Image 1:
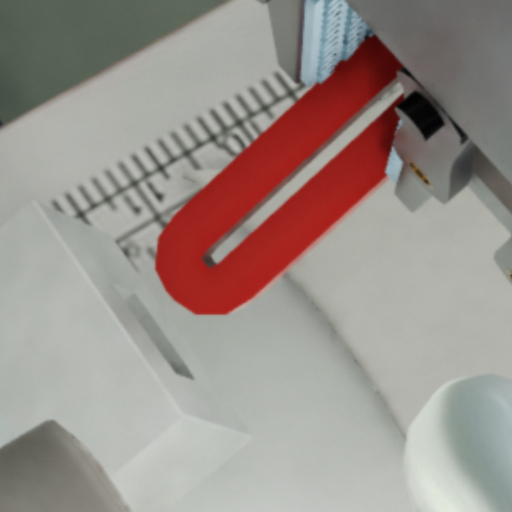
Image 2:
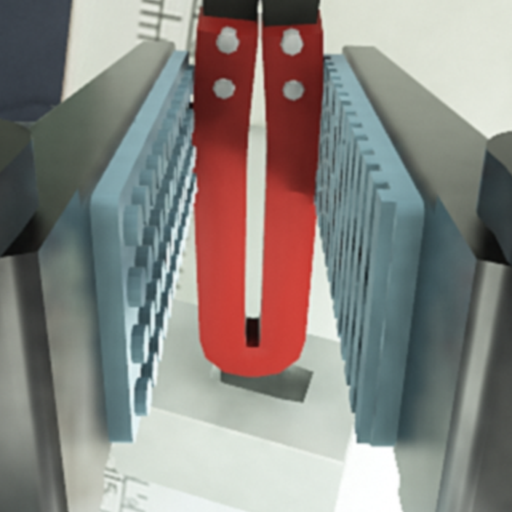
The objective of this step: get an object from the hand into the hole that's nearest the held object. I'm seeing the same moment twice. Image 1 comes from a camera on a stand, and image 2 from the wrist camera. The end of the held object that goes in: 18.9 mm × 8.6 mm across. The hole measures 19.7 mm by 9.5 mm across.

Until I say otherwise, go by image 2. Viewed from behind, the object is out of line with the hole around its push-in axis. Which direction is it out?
Counterclockwise
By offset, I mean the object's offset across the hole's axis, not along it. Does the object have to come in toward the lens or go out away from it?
out
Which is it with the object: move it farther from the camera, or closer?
Move it farther from the camera, 3.7 mm.
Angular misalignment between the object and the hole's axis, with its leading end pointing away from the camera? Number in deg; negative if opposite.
0
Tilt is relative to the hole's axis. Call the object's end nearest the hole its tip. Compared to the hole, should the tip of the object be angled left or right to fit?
Left.
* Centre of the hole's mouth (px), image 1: [154, 332]
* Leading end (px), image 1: [175, 294]
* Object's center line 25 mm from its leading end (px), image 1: [284, 194]
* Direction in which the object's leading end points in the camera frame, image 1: [-0.72, 0.67, 0.18]
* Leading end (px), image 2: [251, 361]
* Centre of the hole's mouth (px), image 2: [261, 374]
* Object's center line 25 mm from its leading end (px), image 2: [254, 261]
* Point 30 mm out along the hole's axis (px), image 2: [271, 260]
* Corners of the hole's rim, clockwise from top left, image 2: [222, 345], [314, 370], [302, 405], [206, 378]
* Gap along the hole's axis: 7.7 mm
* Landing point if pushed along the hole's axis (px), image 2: [249, 387]
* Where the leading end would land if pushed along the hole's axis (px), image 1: [141, 323]
